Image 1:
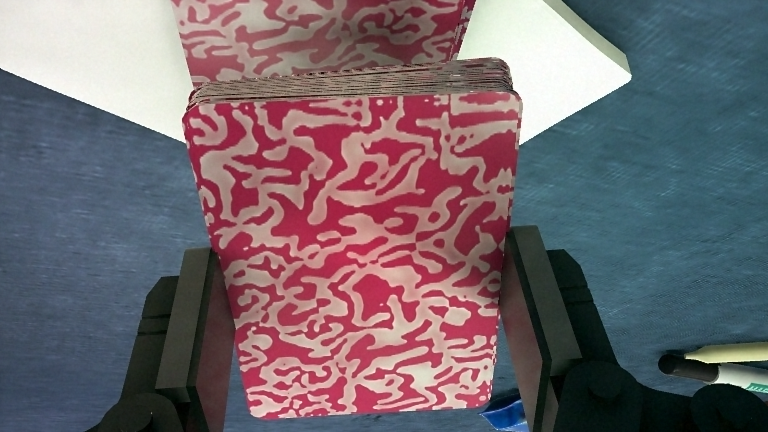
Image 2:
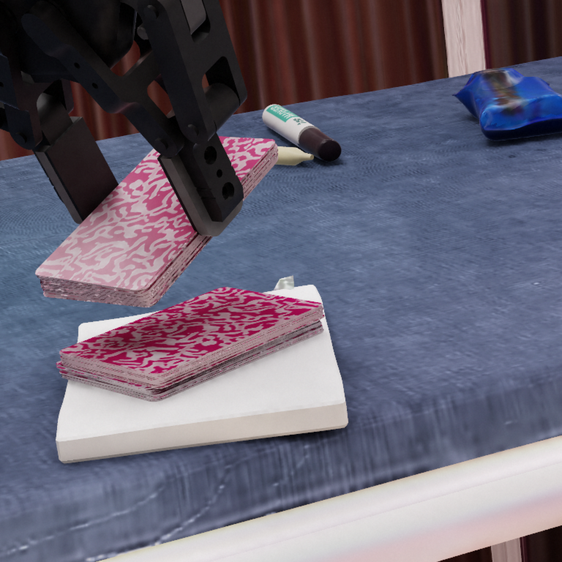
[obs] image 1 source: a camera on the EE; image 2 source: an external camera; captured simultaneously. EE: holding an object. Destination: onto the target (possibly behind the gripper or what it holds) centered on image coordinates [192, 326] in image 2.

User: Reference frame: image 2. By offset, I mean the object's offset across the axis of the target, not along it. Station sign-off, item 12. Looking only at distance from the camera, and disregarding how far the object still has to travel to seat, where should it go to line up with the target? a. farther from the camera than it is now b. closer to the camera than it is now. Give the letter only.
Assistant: b
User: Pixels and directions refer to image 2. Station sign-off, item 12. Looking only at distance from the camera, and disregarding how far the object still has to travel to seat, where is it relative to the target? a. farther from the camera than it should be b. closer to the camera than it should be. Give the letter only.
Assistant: a
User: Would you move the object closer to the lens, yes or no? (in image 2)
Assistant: Yes
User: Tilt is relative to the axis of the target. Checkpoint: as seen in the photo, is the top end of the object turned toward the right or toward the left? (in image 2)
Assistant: left
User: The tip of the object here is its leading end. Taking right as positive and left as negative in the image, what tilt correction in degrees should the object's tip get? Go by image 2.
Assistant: -17°
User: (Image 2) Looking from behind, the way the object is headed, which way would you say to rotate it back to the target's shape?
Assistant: Clockwise.
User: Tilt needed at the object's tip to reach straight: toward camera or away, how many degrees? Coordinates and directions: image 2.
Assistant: Toward, 18°
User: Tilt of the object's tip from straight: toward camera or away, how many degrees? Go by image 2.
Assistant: Away, 18°
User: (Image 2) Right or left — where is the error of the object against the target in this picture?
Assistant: Left
